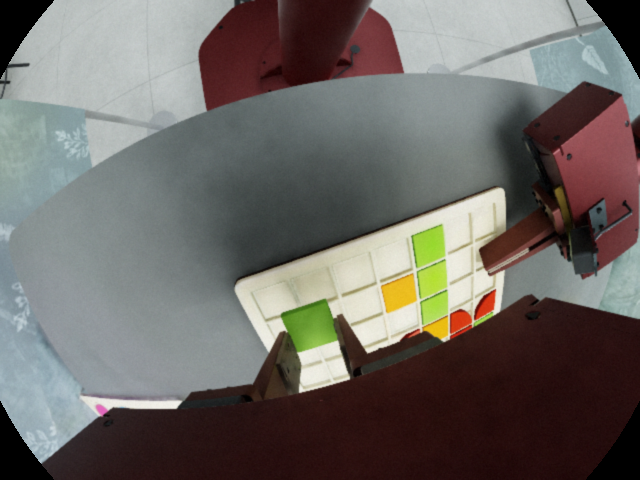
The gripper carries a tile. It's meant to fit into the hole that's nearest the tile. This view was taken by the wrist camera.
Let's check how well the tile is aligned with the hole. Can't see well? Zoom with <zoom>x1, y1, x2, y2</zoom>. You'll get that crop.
<zoom>220, 230, 370, 380</zoom>
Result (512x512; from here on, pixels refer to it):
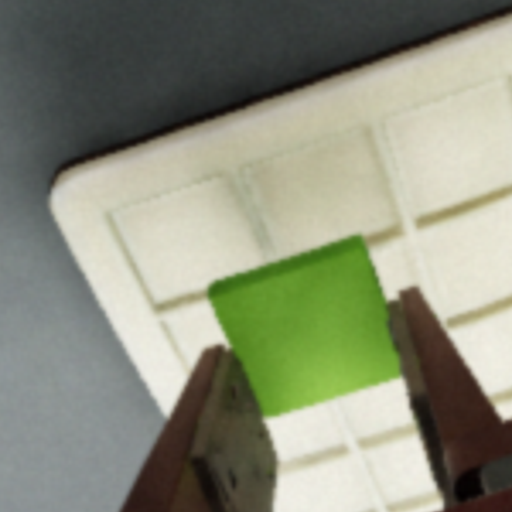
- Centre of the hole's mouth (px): (325, 202)
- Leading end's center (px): (311, 324)
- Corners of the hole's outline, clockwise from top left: (238, 166), (371, 124), (406, 234), (282, 274)
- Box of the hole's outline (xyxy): [238, 124, 406, 274]
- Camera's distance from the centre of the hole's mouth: 16.8 cm
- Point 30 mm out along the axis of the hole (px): (344, 288)
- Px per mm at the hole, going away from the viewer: 4.3
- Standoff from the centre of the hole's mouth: 3.46 cm
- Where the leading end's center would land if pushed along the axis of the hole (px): (295, 220)
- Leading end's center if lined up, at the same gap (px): (348, 304)

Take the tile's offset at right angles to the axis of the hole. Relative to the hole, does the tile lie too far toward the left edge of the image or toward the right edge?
It lies too far toward the left edge.

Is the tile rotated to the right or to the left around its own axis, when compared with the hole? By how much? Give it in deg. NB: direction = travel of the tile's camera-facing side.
1 degree left

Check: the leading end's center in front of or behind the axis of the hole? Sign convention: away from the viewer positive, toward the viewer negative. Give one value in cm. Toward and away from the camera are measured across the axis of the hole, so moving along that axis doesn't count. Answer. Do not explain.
0.27

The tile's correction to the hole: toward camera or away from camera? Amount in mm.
Toward camera, 2.7 mm.

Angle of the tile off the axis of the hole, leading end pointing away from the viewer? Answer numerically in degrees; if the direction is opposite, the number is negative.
8

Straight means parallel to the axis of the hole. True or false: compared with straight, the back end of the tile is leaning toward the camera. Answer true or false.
true

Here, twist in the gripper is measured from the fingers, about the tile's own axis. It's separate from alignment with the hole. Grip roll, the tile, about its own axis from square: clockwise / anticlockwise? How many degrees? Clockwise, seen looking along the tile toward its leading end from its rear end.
2 degrees anticlockwise

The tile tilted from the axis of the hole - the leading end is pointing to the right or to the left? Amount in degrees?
1 degree right

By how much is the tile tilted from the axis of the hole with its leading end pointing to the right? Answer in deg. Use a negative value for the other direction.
1

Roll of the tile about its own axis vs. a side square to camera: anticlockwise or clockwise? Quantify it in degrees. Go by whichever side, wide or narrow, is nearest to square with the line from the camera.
15 degrees anticlockwise
